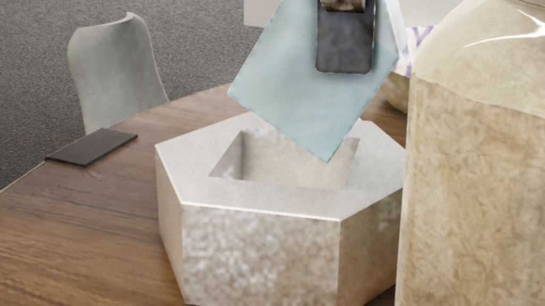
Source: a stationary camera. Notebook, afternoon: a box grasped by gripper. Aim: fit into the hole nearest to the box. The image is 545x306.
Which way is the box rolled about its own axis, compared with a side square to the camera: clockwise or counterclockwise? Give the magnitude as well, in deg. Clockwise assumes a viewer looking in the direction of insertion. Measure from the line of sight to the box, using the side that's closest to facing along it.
clockwise, 2°
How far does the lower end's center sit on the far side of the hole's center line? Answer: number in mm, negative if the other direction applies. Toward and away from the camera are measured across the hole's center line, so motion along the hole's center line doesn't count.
+4.4
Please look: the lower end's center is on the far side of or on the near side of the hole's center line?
far side
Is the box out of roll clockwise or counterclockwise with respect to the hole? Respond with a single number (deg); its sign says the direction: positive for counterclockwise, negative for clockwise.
-1
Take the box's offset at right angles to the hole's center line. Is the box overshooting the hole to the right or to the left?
left
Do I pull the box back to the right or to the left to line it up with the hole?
right
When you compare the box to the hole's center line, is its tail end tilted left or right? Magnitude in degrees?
right, 31°
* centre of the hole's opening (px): (288, 156)
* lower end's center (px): (286, 116)
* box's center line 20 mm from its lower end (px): (310, 79)
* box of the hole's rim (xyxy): [206, 127, 360, 191]
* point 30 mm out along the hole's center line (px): (289, 91)
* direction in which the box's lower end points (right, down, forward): [-0.52, 0.78, 0.34]
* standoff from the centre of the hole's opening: 16.8 mm
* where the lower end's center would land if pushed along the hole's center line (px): (285, 152)
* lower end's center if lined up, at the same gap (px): (288, 120)
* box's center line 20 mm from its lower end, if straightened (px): (286, 72)
